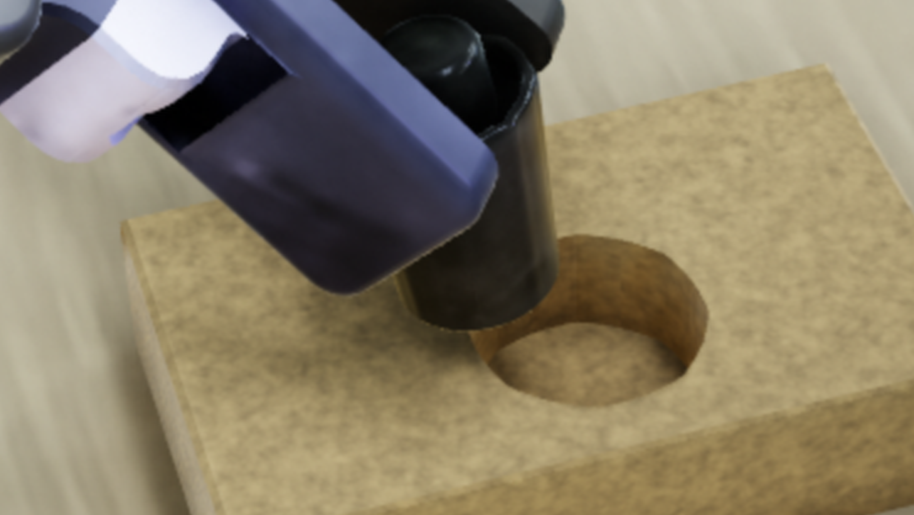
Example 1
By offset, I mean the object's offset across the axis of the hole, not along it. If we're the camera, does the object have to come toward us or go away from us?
toward us

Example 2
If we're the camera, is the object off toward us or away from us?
away from us

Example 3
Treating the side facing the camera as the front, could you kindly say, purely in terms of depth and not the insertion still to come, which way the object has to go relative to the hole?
Toward the front

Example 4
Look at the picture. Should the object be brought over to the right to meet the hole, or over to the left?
right

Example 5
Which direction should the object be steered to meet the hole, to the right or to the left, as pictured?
It should be steered to the right.

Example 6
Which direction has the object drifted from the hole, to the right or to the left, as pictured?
It has drifted to the left.

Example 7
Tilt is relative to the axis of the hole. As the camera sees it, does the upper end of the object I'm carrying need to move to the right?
Yes

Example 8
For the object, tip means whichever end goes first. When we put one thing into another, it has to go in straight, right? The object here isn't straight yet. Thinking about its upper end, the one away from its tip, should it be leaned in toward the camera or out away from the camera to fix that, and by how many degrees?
In toward the camera, 2 degrees.

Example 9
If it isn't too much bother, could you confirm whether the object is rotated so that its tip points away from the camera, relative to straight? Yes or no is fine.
No

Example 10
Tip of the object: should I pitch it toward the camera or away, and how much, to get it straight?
Away, 2°
